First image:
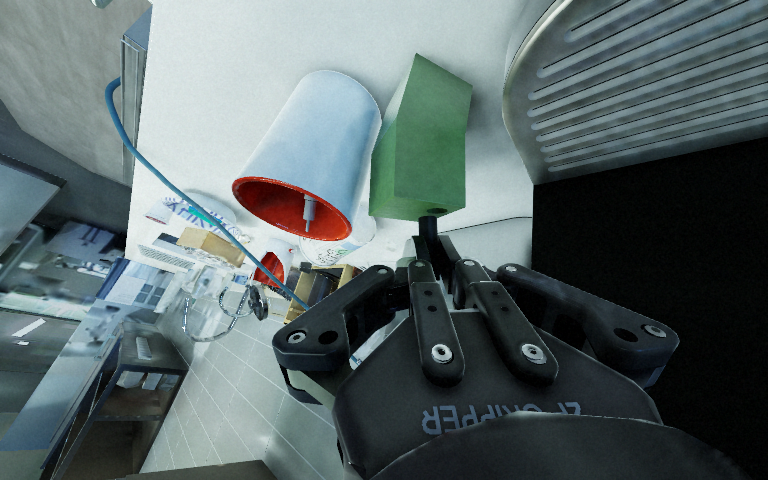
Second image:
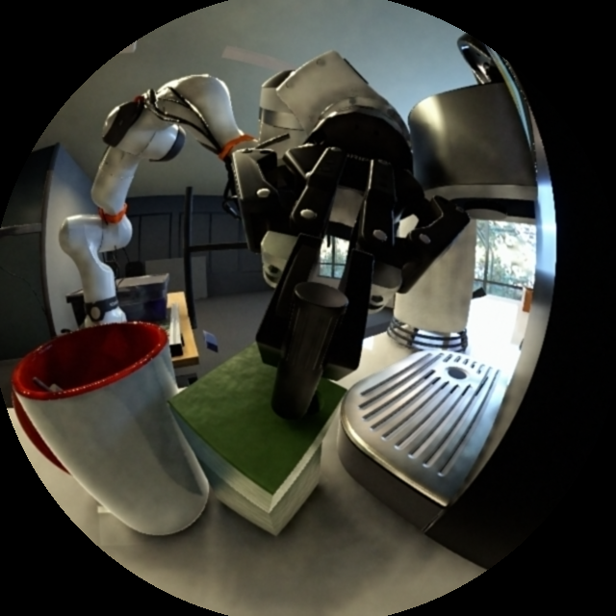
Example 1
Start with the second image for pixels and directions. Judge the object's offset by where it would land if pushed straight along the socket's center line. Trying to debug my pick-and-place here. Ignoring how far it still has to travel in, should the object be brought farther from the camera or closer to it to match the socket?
Farther
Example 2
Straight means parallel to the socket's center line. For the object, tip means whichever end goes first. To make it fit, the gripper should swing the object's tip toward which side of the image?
Right
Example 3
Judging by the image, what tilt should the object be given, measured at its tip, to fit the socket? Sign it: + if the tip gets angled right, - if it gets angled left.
3°
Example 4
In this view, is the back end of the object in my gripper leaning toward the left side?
No
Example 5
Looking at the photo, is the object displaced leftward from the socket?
Yes
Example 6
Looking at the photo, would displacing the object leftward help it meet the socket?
No
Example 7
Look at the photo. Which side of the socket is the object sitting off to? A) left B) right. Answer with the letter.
A
